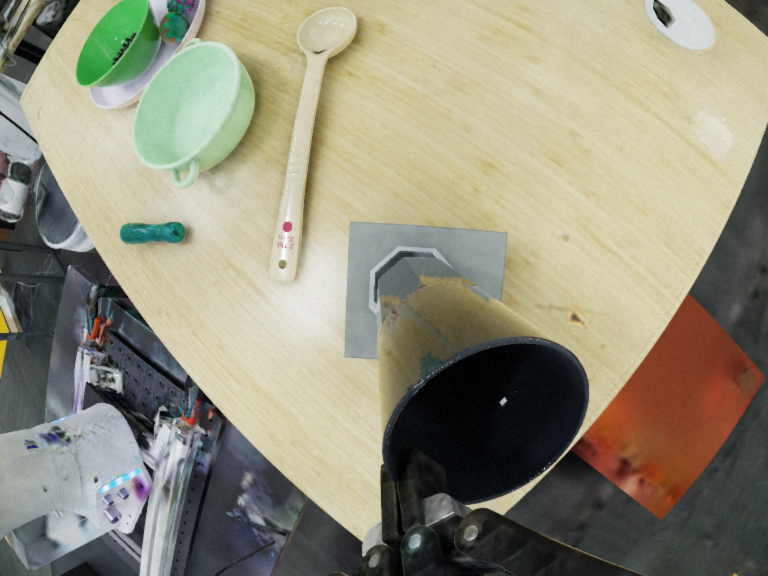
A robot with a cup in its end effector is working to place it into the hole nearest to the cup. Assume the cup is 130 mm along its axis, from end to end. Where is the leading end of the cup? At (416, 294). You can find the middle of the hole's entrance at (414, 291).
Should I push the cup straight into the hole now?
Not yet. Swing the cup's rear end 8 degrees left and 12 degrees up in the image, pivoting on its leading end. Then push it straight in.

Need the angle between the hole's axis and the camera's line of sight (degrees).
11 degrees

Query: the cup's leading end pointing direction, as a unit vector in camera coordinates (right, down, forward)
[-0.14, -0.36, 0.92]

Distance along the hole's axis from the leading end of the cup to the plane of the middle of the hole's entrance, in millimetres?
Hard to tell when looking along the axis: roughly 0 to 23 mm. A side view would settle it.

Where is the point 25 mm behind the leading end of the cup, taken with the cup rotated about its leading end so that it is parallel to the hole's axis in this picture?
(420, 302)

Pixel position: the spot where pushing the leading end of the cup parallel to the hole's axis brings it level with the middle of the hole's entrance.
(415, 291)
